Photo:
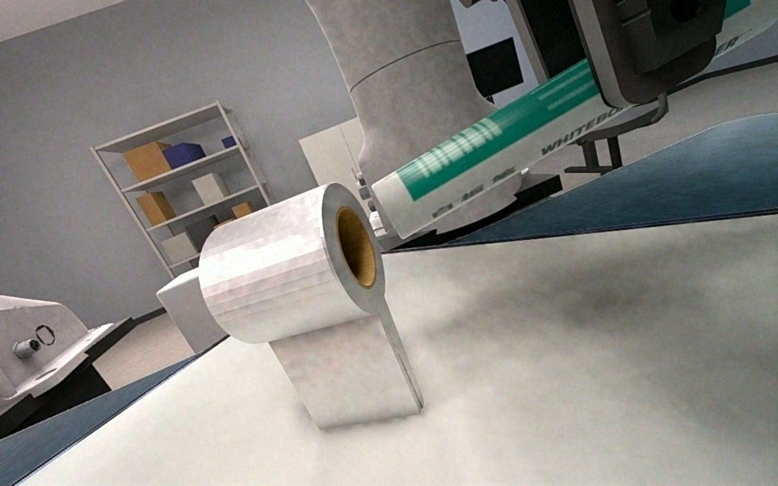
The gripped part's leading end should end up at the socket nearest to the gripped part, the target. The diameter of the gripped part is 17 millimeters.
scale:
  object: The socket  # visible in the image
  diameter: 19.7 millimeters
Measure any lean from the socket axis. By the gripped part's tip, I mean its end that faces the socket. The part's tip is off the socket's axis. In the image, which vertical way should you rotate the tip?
Up
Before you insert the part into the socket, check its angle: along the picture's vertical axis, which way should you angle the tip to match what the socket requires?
Up
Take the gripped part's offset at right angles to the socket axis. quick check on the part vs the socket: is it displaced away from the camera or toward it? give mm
away from the camera, 11 mm
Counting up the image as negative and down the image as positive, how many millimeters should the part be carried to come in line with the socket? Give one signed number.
+6 mm
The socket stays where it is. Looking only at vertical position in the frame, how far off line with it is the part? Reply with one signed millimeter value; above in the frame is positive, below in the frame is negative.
+6 mm
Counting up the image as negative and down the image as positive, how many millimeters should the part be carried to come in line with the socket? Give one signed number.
+6 mm
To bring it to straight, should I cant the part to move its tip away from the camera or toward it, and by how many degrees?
Tip away from the camera, 12°
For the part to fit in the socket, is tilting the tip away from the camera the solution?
Yes
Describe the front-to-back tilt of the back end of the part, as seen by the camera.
Leaning away from the camera
